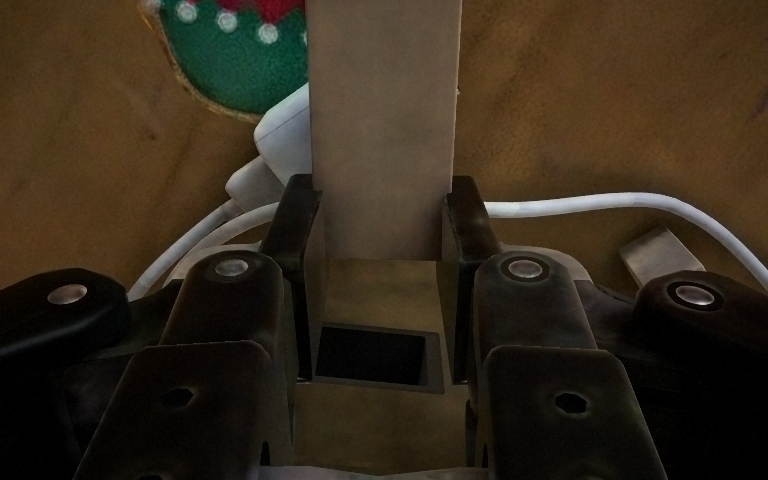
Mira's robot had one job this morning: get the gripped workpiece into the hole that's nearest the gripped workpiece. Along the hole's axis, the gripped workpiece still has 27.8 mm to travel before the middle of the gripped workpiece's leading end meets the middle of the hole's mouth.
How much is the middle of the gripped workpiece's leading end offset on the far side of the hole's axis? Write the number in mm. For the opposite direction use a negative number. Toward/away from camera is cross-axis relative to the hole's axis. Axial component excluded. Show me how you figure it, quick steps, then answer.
Leading end at (383, 243), hole at (363, 353)
Gap along the axis ≈ 27.8 mm
Pushed straight in, it lands at (370, 361)
Its miss has a component of 6.8 px toward the camera
Scale that way ≈ 2.79 px/mm
Offset = 6.8 / 2.79 = 2.4 mm
=> -2.4

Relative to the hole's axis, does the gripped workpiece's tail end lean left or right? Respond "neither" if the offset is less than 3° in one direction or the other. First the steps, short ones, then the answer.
Leading end at (383, 243)
30 mm back along its center line: (384, 86)
If it were straight, that would be at (400, 87)
The difference has a component of 15.7 px left
At about 5.79 px/mm, that's 15.7 / 5.79 = 2.7 mm
Its tail end leans asin(2.7 / 30) = 5° that way, so its leading end points right
=> Left

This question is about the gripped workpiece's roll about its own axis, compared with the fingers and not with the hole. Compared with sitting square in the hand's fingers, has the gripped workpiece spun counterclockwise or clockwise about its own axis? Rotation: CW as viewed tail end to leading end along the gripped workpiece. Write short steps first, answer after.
Across its leading end, its midline runs from (320, 241) to (446, 245)
Square in the fingers, that would run from (320, 243) to (446, 244)
So it's rolled about 3° clockwise
=> Clockwise

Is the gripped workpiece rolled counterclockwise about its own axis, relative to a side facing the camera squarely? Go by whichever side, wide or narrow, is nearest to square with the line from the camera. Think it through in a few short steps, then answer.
Across its leading end, its midline runs from (320, 241) to (446, 245)
Square to the camera, that would run from (320, 243) to (446, 244)
So it's rolled about 3° clockwise
=> No

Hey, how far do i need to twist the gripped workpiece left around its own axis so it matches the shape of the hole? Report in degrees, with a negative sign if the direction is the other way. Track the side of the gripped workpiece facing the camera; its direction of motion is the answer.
-1

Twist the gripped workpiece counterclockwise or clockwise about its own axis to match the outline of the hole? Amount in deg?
1° counterclockwise
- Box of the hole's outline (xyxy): [292, 324, 428, 386]
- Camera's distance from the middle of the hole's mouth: 13.7 cm
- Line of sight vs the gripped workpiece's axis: 65°
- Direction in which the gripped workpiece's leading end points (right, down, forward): [-0.01, 0.91, 0.42]
